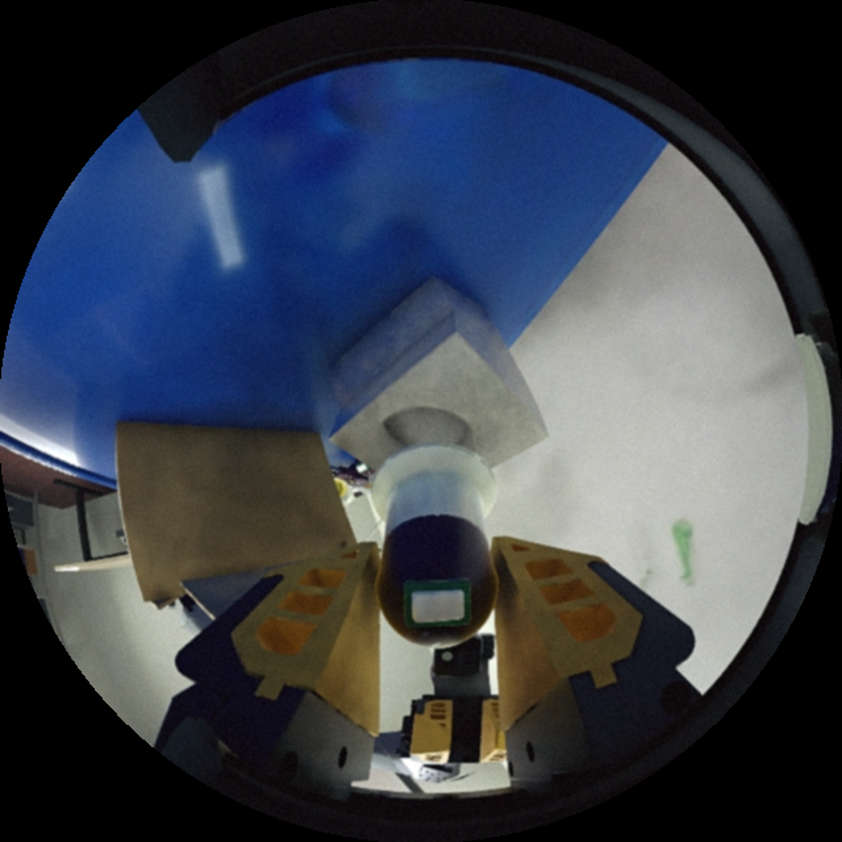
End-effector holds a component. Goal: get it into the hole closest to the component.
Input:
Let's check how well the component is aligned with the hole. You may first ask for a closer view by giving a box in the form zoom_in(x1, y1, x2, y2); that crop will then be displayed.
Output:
zoom_in(220, 310, 660, 750)
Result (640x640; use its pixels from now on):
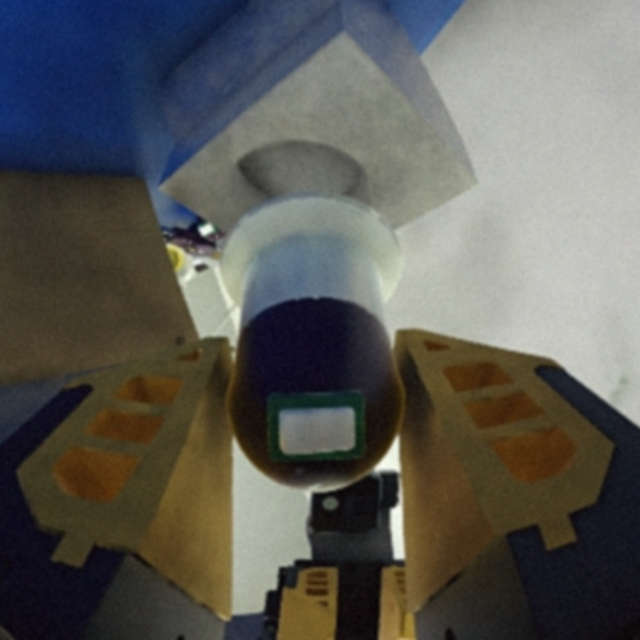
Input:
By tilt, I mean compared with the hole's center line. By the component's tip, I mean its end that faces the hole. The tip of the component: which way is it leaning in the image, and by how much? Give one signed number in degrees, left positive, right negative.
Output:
2.2°
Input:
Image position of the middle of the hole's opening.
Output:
(298, 198)
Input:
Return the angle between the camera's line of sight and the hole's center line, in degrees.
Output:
46.7°
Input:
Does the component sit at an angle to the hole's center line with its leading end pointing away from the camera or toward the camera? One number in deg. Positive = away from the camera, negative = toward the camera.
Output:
+16.0
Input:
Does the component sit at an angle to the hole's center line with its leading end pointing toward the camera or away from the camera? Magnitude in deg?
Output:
Away, 16.0°
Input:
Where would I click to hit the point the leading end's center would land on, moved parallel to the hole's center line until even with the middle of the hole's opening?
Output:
(313, 181)
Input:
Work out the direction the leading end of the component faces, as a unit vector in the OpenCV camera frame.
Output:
[0.01, -0.43, 0.90]
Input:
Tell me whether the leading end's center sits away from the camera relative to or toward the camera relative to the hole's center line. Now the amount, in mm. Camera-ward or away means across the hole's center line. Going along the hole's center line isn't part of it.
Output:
Toward, 8 mm
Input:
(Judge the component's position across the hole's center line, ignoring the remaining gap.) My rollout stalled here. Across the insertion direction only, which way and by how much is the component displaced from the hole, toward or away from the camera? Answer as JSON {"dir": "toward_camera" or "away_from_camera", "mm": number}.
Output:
{"dir": "toward_camera", "mm": 8}
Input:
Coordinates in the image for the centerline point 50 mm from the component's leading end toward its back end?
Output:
(316, 438)
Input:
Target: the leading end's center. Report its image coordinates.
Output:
(311, 268)
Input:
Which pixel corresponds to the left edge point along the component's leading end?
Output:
(220, 265)
